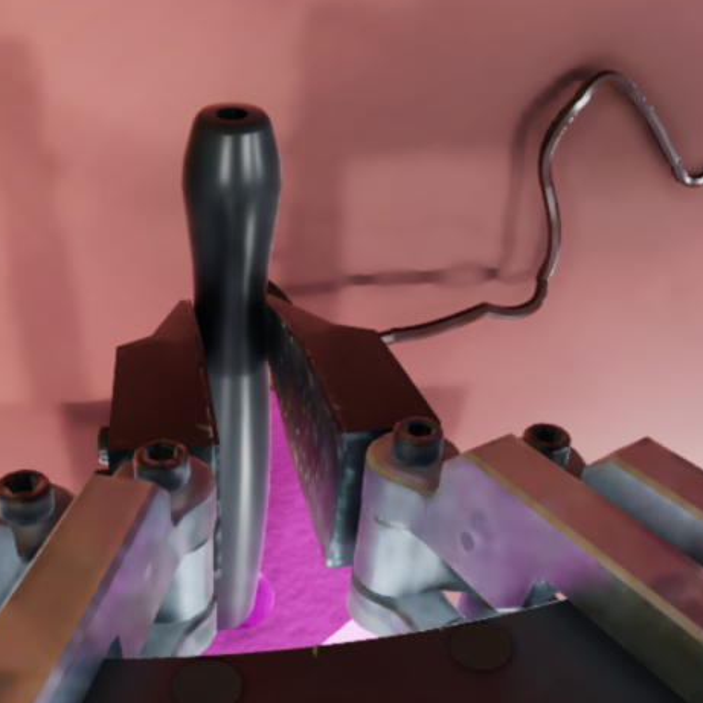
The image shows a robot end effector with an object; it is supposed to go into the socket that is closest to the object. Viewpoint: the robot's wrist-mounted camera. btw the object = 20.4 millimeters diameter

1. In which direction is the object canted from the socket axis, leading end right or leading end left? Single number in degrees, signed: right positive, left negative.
0
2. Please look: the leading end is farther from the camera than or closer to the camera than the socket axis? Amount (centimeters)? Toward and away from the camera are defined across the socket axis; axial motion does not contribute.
closer, 0.4 cm
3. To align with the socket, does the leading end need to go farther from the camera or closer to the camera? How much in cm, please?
farther, 0.4 cm
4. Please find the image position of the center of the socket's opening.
(236, 596)
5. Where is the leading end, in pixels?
(219, 602)
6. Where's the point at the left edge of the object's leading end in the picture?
(184, 600)
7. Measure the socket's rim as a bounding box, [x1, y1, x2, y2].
[198, 565, 274, 629]
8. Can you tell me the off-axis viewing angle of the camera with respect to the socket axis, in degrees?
28°
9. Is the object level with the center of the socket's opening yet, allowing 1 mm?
no
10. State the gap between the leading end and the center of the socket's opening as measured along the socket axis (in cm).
0.3 cm
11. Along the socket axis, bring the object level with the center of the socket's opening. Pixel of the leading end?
(219, 607)
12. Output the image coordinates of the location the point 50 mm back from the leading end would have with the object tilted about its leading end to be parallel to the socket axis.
(221, 502)
